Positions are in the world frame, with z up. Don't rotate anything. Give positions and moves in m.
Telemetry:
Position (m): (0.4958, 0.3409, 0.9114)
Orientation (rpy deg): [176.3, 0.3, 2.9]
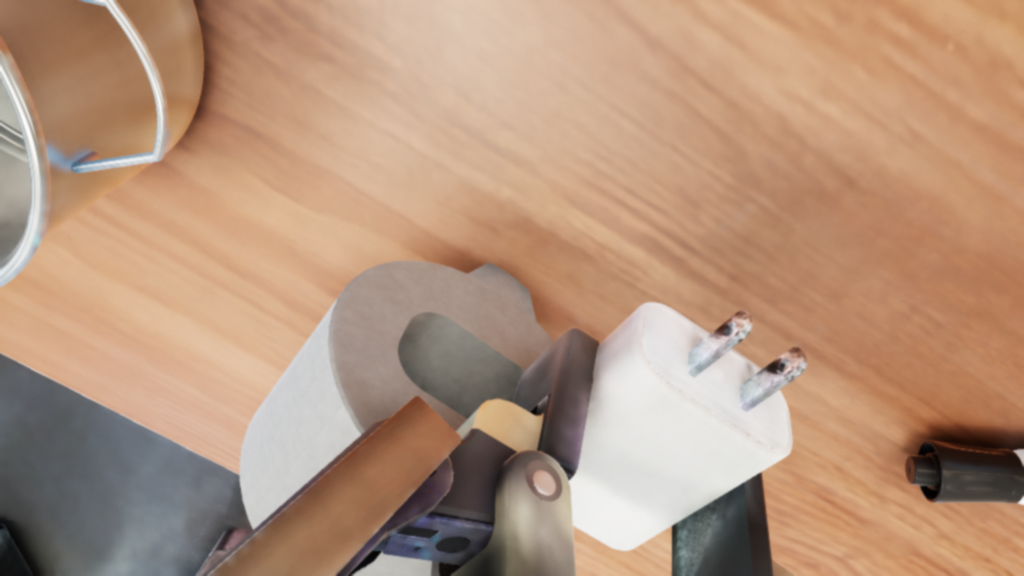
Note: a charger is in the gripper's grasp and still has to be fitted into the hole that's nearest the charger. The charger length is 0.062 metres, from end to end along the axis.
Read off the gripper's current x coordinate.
0.4958 m
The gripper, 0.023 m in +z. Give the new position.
(0.4958, 0.3409, 0.9344)
